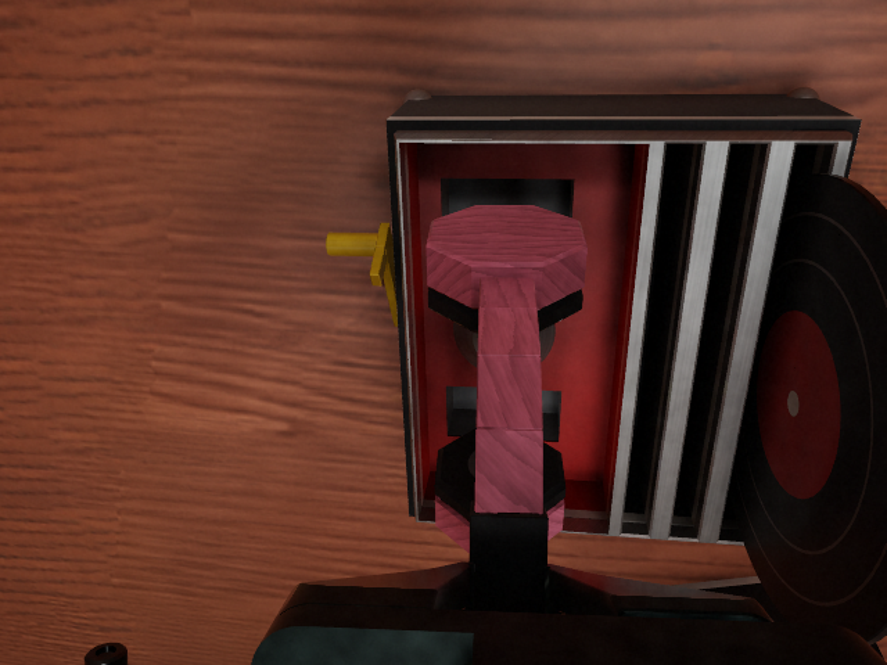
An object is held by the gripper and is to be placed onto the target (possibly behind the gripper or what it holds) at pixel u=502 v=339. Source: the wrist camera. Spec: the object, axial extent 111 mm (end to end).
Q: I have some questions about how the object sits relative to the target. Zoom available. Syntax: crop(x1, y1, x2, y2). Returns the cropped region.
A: crop(280, 50, 750, 520)
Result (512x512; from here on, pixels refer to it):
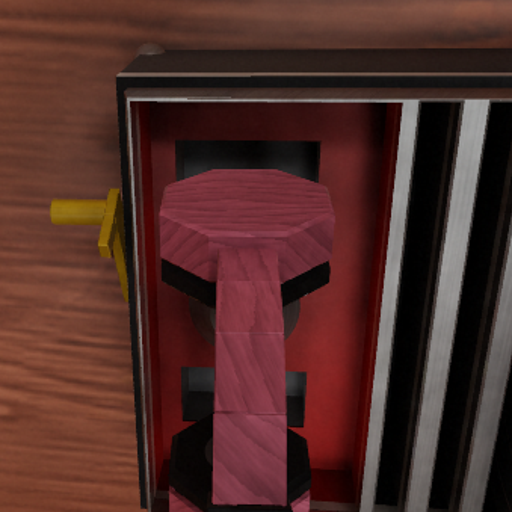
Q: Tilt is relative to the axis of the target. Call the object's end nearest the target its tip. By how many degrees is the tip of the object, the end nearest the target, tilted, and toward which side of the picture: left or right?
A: 4° to the left
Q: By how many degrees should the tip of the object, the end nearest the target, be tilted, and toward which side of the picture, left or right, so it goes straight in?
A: 4° to the right
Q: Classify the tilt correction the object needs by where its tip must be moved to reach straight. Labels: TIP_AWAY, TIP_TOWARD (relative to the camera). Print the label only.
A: TIP_AWAY
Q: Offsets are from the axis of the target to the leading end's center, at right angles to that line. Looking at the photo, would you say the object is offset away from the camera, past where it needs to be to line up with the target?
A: No
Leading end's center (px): (240, 328)
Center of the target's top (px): (242, 316)
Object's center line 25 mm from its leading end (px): (241, 374)
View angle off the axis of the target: 27°
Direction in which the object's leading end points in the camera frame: [0.06, -0.51, 0.86]
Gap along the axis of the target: 1.23 cm
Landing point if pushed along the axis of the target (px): (243, 311)
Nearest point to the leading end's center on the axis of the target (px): (240, 333)
